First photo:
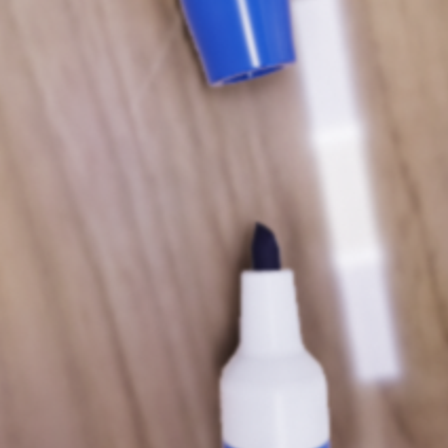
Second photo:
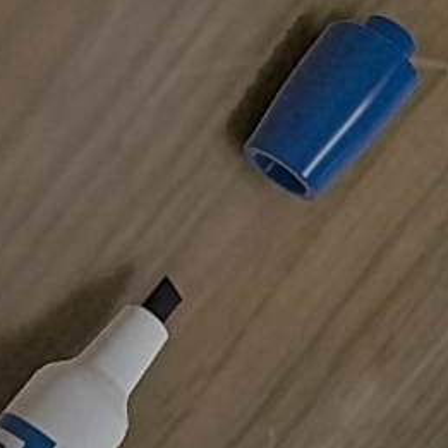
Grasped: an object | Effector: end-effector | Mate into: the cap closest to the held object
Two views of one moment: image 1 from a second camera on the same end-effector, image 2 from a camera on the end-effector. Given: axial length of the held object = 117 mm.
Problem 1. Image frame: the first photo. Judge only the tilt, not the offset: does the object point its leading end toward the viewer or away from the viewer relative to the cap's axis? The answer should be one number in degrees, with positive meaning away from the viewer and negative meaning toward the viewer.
13.2
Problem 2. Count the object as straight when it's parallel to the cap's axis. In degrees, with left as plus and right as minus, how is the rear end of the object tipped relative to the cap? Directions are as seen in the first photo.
+10.1°
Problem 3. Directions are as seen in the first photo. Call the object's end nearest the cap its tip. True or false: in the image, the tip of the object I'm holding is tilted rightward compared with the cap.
True
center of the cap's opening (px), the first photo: [252, 75]
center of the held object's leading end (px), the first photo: [261, 221]
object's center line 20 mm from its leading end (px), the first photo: [266, 335]
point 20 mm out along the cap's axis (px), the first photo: [279, 189]
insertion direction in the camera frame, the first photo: [-0.24, -0.96, -0.16]
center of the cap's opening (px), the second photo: [279, 174]
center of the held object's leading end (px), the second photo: [173, 279]
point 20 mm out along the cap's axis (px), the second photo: [203, 270]
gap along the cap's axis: 24.6 mm
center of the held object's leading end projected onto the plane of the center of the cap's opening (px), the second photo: [268, 159]
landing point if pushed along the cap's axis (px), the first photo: [227, 81]
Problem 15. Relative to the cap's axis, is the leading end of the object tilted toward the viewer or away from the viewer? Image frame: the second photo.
away
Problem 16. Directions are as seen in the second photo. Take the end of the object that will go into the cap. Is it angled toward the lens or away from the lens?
Away from the lens
